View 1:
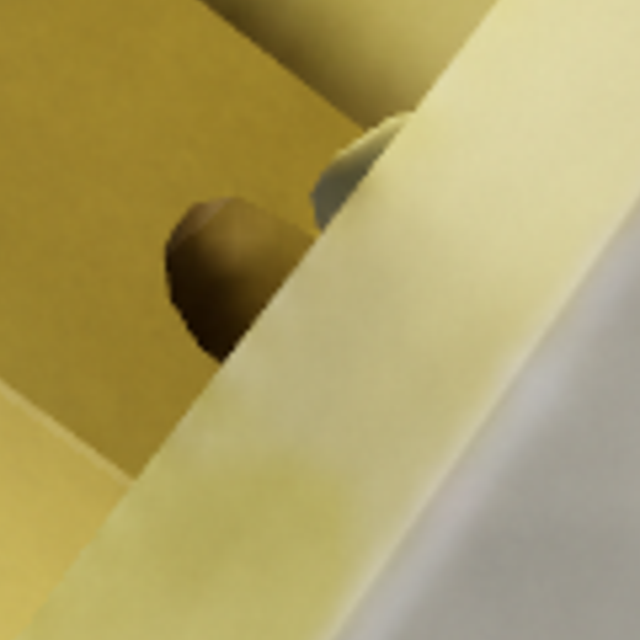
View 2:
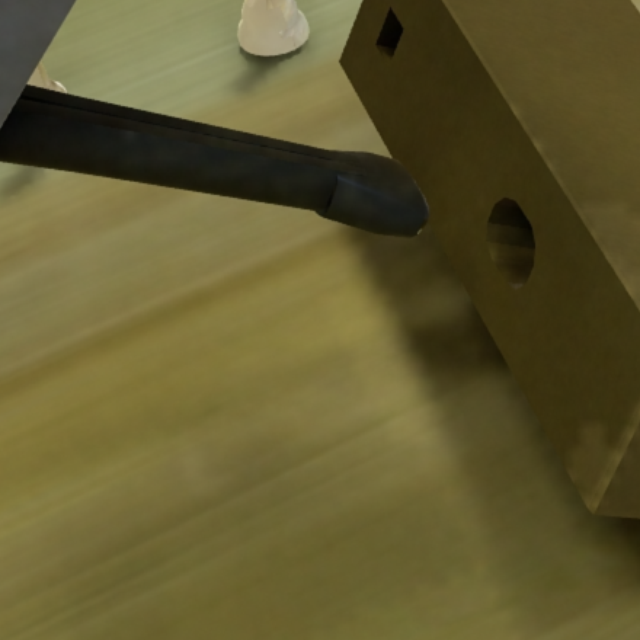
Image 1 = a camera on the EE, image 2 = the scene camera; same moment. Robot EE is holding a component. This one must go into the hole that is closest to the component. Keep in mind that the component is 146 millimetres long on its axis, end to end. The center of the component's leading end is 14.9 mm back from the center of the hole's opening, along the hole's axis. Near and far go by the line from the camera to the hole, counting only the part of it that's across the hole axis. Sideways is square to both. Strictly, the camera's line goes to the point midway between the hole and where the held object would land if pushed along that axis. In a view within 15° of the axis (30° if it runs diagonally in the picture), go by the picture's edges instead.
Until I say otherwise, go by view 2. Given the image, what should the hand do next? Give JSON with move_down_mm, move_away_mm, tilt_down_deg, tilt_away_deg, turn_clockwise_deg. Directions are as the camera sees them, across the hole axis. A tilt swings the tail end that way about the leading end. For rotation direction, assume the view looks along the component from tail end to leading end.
{"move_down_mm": 3.3, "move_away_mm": 0.6, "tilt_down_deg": 1, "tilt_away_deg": 1, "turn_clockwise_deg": 0}
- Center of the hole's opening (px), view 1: (293, 318)
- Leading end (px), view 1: (423, 273)
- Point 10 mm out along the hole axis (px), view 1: (385, 247)
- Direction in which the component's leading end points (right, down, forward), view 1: [-0.52, 0.39, 0.76]
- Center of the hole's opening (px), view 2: (510, 241)
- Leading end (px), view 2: (414, 200)
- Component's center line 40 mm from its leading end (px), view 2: (113, 146)
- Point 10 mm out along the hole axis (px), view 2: (442, 231)
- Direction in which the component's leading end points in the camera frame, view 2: [0.84, 0.10, 0.54]
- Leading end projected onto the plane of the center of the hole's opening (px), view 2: (517, 217)
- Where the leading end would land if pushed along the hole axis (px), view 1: (280, 379)
